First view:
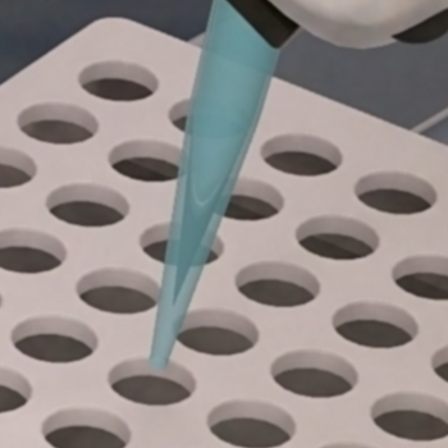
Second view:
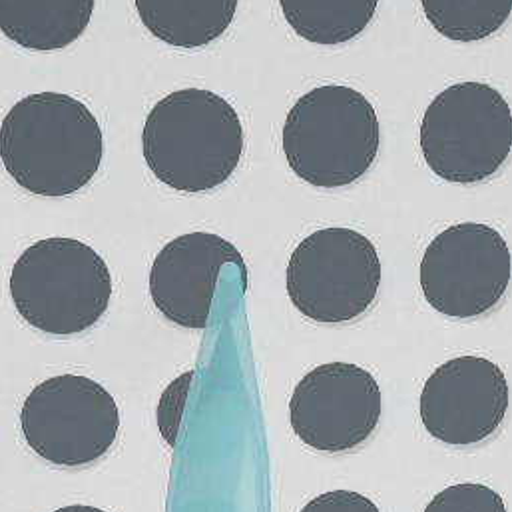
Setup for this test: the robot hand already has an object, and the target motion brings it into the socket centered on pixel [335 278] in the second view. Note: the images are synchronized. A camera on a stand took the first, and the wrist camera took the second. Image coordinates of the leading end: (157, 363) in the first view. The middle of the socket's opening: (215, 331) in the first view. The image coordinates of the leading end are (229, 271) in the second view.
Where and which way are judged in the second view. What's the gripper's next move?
Swing the object's rear end 7 deg to the right and 11 deg toward the top of the picture, pivoting on its leading end. Shift the object 8.3 mm to the right. Then slide it straight in.
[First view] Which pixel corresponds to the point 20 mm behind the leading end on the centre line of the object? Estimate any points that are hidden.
(199, 203)
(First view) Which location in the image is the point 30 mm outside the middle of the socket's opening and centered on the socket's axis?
(247, 43)
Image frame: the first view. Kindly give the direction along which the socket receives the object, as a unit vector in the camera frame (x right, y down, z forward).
[-0.06, 0.83, 0.56]
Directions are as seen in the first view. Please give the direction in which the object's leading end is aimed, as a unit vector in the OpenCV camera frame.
[-0.15, 0.68, 0.72]
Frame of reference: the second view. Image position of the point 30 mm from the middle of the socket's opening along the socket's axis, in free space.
(405, 367)
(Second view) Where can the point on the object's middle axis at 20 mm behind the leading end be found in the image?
(224, 382)
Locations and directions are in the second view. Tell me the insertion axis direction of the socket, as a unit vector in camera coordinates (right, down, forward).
[-0.17, -0.38, 0.91]
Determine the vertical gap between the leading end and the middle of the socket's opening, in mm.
0.3 mm
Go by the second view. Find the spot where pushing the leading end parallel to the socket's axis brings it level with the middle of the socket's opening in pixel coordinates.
(229, 270)
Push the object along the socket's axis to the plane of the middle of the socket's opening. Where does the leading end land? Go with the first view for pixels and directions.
(157, 365)
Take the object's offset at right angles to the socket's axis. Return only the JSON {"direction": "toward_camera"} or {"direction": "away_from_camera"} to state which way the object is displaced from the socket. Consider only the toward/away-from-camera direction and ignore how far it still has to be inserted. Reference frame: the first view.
{"direction": "toward_camera"}
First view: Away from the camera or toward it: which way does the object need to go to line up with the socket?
away
